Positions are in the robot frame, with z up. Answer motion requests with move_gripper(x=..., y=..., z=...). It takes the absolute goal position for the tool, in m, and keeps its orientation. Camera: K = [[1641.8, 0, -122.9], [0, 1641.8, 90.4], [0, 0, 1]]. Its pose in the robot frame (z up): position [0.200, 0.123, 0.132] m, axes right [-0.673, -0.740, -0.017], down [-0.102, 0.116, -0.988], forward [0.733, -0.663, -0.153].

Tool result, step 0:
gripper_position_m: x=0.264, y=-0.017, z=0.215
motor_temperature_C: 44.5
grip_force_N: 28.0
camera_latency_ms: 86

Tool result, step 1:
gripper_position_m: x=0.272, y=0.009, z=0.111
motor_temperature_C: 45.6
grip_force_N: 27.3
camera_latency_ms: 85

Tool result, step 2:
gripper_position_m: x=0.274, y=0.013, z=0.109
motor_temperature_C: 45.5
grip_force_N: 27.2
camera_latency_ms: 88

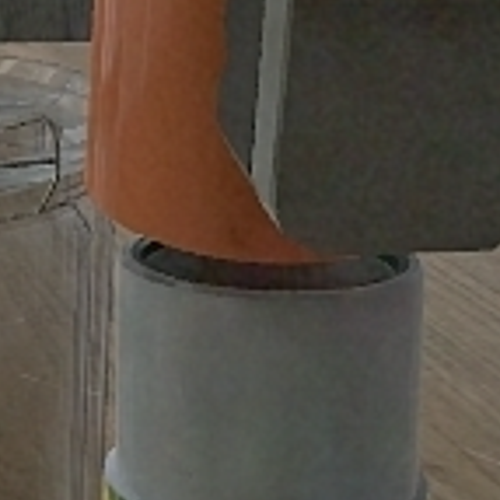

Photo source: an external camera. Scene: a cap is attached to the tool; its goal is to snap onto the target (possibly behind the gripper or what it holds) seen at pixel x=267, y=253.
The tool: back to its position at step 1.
move_gripper(x=0.272, y=0.009, z=0.111)

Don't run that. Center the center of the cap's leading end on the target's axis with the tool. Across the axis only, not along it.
move_gripper(x=0.273, y=0.012, z=0.109)
